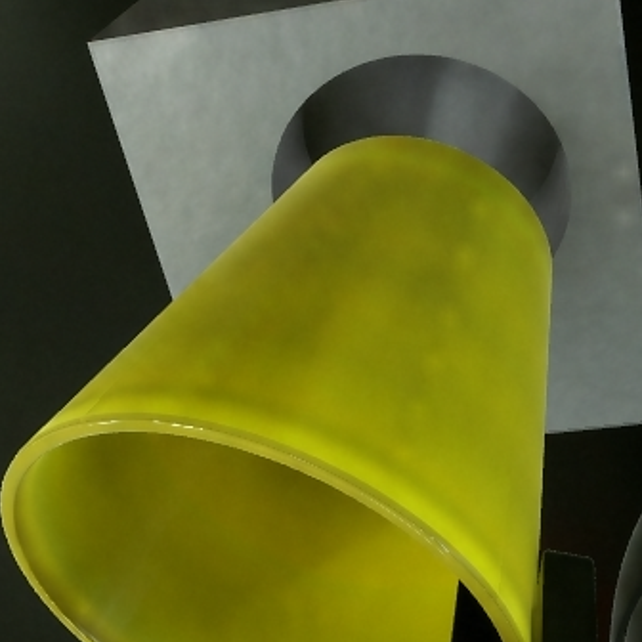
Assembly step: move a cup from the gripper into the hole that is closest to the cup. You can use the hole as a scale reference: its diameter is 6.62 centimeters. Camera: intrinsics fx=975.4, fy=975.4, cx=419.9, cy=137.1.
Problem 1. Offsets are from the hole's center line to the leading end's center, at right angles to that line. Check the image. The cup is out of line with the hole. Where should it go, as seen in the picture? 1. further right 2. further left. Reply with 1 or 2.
2
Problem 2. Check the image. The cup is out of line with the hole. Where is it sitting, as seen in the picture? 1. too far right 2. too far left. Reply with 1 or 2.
1
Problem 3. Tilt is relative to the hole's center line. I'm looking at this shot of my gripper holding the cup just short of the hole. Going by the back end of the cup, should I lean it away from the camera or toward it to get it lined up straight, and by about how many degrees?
Toward the camera, 12°
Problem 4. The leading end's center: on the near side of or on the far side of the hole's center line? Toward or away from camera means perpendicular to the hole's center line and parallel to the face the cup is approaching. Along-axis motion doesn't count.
Far side
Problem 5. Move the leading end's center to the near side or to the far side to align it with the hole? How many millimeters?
1.9 mm to the near side
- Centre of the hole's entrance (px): [420, 196]
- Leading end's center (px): [420, 244]
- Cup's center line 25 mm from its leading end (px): [382, 328]
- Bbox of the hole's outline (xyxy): [271, 54, 570, 322]
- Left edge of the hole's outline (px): [271, 175]
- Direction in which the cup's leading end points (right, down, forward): [0.28, -0.54, 0.79]
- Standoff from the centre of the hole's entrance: 17.2 mm
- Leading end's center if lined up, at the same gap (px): [414, 235]
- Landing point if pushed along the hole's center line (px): [425, 205]
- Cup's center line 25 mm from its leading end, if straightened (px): [411, 312]
